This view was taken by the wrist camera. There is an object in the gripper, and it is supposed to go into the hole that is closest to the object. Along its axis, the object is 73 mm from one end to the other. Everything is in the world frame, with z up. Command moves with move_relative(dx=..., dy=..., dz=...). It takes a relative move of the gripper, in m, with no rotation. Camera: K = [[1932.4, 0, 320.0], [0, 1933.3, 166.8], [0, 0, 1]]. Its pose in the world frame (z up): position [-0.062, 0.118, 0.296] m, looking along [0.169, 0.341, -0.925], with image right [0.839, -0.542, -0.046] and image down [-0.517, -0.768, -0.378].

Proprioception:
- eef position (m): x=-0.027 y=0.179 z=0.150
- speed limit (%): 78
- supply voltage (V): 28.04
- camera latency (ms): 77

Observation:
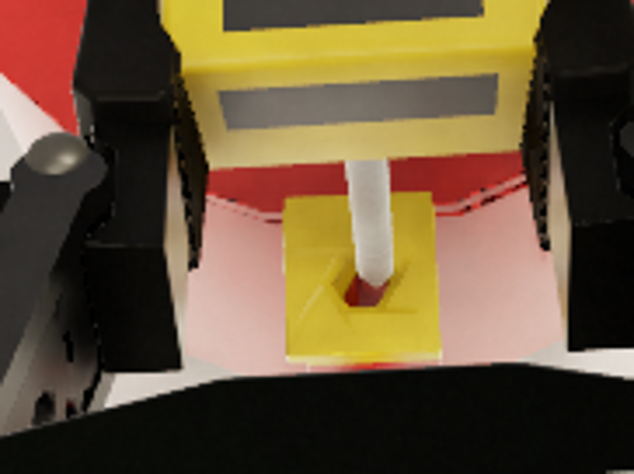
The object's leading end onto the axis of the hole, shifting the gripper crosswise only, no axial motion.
move_relative(dx=0.000, dy=0.004, dz=0.000)
